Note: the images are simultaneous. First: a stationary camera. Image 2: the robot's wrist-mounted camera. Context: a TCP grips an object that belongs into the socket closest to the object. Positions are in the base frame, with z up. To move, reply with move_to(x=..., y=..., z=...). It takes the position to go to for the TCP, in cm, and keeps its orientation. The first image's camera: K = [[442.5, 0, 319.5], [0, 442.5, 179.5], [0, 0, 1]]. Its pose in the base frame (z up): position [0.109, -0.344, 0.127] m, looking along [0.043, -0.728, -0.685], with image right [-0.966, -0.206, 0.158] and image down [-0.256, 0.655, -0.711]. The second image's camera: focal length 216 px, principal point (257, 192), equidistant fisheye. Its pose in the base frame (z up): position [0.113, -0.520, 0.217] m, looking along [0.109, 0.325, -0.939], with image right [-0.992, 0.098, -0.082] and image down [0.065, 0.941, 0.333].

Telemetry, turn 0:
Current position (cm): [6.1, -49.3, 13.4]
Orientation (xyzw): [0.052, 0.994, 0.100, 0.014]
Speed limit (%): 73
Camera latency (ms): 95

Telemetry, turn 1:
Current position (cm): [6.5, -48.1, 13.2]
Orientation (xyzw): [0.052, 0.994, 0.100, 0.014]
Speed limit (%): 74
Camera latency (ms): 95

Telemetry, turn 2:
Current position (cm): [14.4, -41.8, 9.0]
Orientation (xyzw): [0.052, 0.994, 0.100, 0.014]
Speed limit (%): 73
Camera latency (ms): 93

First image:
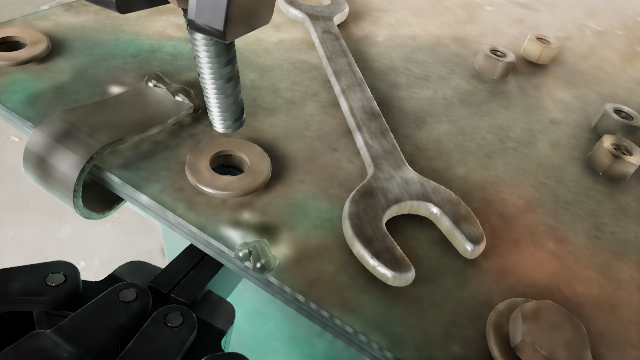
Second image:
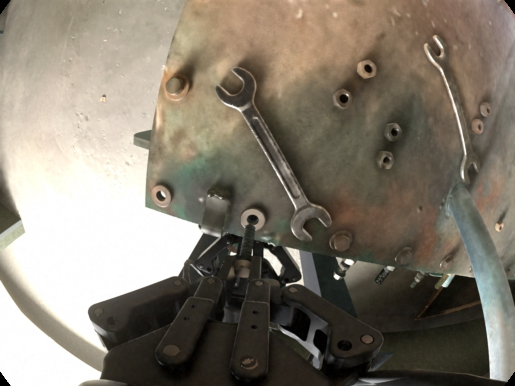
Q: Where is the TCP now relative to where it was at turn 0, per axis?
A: [8.3, 7.5, -4.4]

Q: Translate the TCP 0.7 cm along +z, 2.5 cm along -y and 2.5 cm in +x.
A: move_to(x=16.9, y=-44.3, z=9.7)

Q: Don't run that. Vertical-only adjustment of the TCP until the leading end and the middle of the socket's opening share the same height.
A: move_to(x=14.4, y=-41.8, z=7.6)
